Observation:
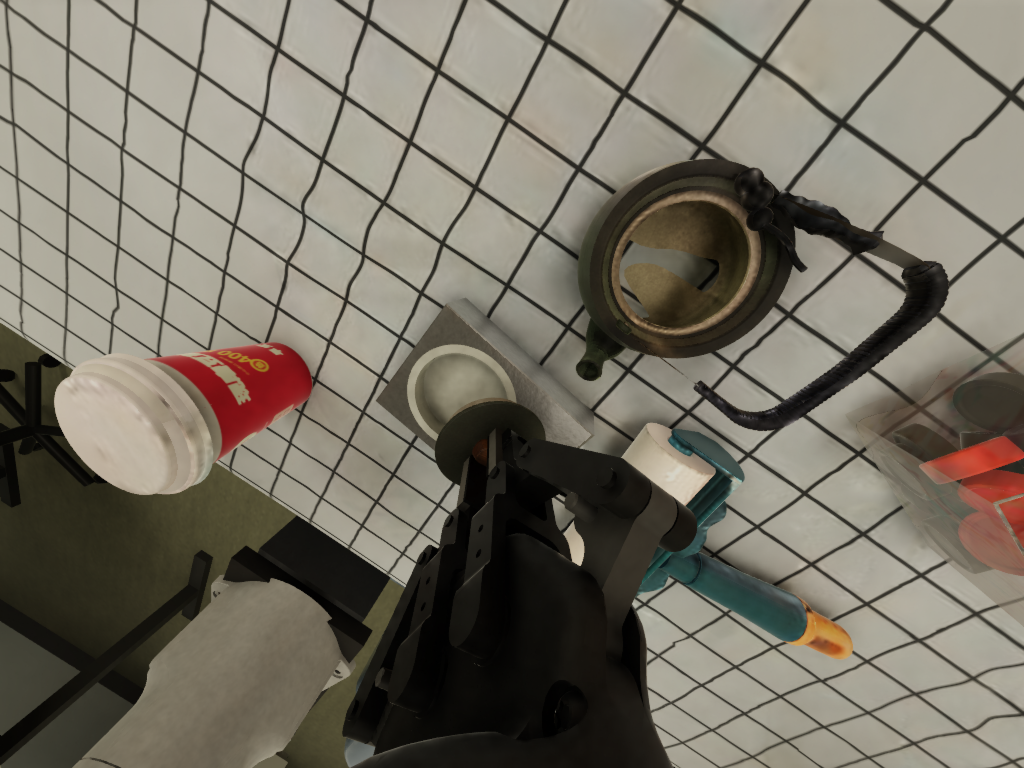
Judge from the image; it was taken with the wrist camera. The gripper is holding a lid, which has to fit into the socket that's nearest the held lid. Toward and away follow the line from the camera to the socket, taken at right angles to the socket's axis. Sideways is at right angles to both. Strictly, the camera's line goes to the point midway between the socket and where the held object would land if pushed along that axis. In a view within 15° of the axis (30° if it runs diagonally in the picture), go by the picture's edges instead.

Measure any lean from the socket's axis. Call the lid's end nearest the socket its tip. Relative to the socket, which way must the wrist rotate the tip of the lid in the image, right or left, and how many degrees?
Right, 26 degrees
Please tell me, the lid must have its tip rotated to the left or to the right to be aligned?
To the right.
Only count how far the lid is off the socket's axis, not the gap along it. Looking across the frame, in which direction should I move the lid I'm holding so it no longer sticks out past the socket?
To the left.
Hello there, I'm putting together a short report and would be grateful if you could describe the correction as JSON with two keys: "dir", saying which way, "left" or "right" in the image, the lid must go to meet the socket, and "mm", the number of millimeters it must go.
{"dir": "left", "mm": 25.9}
